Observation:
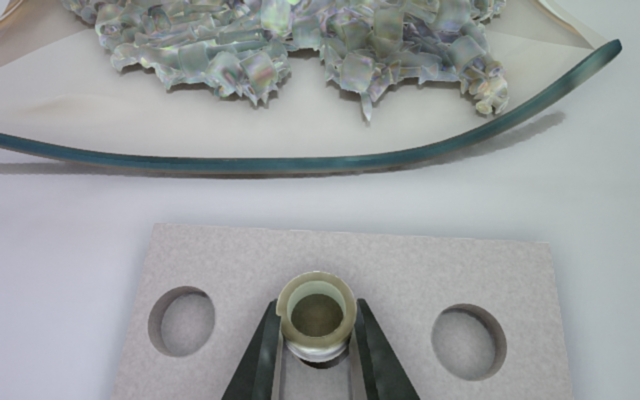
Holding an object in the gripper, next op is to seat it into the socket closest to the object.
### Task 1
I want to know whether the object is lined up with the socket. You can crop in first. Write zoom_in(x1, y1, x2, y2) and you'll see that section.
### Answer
zoom_in(250, 250, 390, 390)
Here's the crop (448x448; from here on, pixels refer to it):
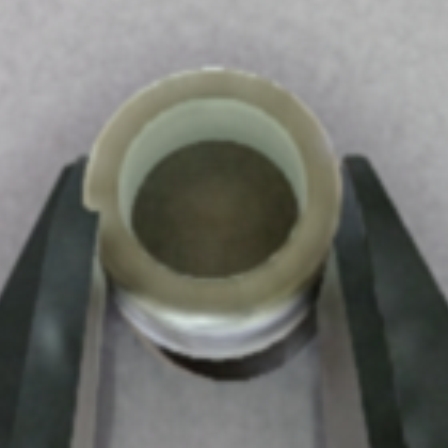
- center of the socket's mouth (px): (225, 257)
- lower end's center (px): (217, 247)
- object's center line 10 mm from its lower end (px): (213, 195)
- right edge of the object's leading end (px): (328, 248)
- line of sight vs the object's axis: 17.2 degrees
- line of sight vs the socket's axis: 6.1 degrees
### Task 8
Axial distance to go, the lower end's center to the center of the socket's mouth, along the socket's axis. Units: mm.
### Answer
Can't tell exactly when looking along the axis: about 0 to 11 mm. A look from the side would settle it.
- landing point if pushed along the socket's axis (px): (221, 253)
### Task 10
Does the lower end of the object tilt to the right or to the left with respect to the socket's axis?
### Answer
left
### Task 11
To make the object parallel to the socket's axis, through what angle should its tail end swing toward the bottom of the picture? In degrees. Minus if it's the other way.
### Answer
+11.9
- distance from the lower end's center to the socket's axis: 0 mm
